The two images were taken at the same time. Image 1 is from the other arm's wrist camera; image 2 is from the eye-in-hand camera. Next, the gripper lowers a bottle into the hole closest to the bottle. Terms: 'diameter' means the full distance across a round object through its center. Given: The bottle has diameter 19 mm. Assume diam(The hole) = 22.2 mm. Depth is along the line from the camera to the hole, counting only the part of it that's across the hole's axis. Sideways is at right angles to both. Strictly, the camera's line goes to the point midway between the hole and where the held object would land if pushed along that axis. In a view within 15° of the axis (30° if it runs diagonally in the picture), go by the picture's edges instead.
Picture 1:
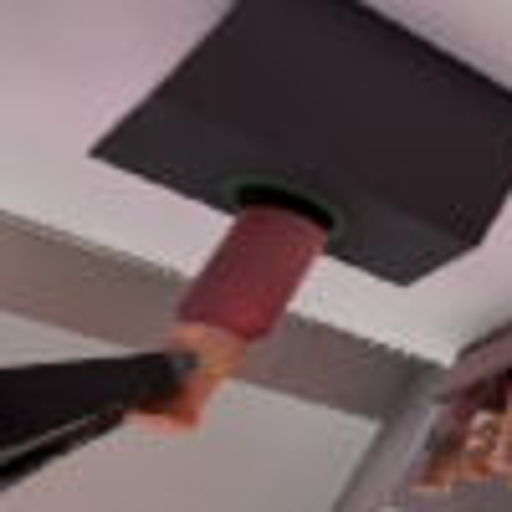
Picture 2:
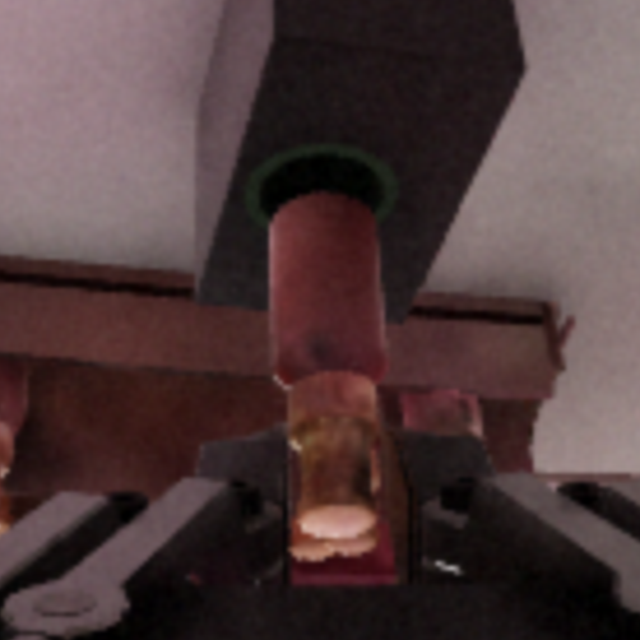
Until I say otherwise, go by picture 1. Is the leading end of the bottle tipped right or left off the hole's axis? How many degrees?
Left, 3°
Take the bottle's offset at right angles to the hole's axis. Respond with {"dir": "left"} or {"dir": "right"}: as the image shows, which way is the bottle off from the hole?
{"dir": "right"}
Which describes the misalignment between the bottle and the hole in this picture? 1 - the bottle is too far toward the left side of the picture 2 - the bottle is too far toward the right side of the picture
2
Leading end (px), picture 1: x=285, y=223
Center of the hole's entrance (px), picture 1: x=284, y=209
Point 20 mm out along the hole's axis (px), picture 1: x=239, y=270
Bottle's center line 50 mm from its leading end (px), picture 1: x=174, y=393
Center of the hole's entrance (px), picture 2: x=321, y=195
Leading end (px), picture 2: x=322, y=220
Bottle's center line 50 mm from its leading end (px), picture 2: x=337, y=477
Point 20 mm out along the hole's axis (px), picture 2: x=326, y=287
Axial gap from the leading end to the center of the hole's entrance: 4.0 mm
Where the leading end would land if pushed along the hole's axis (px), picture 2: x=321, y=202
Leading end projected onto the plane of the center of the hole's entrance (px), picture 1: x=294, y=212
